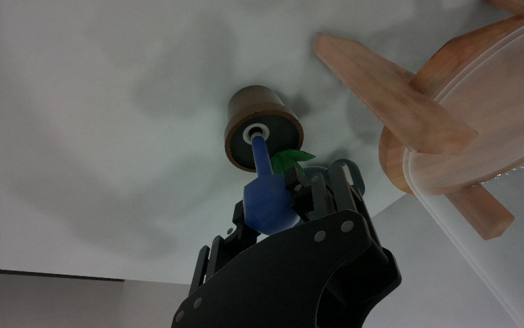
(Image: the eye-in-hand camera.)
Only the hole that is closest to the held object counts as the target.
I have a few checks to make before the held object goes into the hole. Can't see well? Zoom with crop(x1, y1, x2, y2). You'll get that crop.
crop(210, 100, 310, 200)
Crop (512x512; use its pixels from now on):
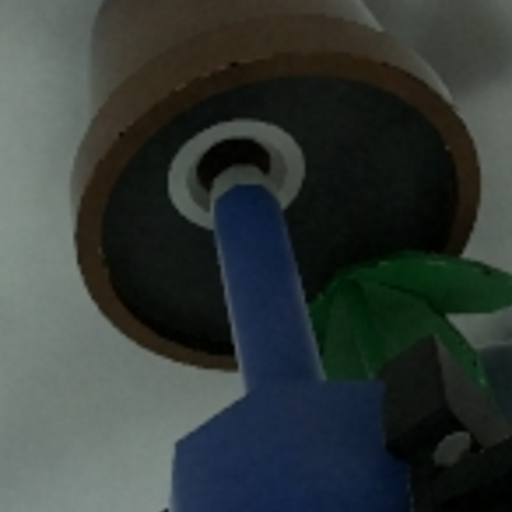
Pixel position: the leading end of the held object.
(240, 187)
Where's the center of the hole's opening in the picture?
(236, 177)
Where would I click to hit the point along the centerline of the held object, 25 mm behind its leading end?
(261, 280)
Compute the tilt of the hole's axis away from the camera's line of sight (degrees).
39
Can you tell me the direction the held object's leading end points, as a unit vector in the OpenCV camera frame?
[-0.13, -0.62, 0.78]
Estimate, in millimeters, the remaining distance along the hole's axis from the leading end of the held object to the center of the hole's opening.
3.1 mm
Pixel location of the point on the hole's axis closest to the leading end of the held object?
(240, 189)
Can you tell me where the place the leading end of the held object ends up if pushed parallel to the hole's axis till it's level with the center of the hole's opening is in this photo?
(237, 176)
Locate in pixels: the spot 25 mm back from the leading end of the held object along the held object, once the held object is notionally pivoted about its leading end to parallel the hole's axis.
(271, 293)
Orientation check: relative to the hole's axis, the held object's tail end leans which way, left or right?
Left
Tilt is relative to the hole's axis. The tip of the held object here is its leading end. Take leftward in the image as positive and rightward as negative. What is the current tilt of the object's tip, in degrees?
-2°
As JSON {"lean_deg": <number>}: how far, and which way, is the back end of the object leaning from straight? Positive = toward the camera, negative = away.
{"lean_deg": 7}
